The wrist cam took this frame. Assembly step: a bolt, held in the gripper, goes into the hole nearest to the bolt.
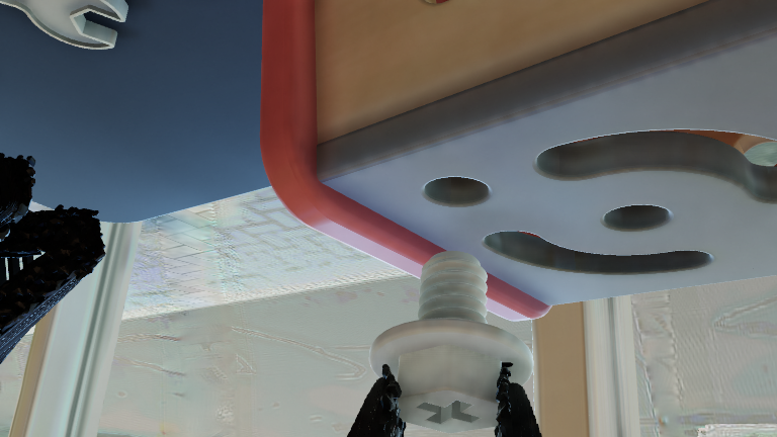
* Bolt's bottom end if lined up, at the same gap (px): [454, 266]

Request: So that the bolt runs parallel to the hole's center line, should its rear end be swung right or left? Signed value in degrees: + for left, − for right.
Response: -1
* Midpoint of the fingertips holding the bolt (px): [449, 387]

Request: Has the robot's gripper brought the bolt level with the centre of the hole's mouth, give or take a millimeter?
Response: No
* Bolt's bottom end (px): [452, 266]
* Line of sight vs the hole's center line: 65°

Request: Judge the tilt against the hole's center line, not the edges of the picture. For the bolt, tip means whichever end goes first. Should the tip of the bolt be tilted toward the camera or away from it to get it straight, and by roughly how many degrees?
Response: Toward the camera, 15°

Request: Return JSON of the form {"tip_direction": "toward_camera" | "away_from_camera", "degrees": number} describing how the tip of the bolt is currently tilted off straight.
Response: {"tip_direction": "away_from_camera", "degrees": 15}
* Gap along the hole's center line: 18.9 mm
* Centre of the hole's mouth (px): [456, 191]
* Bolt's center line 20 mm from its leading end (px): [449, 344]
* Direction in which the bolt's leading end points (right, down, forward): [0.09, -0.79, 0.60]
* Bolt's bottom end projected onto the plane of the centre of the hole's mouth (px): [454, 191]
